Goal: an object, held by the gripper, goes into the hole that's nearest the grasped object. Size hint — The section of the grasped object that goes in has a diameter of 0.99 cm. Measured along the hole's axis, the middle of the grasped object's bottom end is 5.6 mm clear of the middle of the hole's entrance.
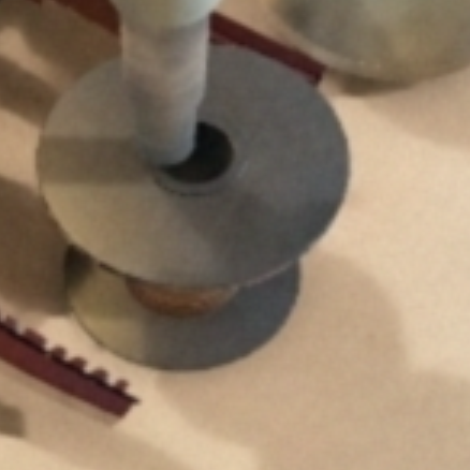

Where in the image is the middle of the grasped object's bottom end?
(164, 143)
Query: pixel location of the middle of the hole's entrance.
(194, 151)
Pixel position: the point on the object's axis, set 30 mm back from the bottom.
(164, 49)
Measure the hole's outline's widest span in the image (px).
79 px
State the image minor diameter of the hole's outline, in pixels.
61 px
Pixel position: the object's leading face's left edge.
(134, 142)
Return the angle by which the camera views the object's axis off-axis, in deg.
28.4 degrees
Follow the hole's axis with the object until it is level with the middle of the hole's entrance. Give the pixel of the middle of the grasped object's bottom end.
(163, 159)
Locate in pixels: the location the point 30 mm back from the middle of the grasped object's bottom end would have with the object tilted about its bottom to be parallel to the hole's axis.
(167, 41)
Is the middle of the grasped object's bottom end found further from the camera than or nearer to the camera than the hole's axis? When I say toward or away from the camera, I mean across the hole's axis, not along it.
Nearer
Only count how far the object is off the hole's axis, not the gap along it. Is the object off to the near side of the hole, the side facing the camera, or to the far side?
near
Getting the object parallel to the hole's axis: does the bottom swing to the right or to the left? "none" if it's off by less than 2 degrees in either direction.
none
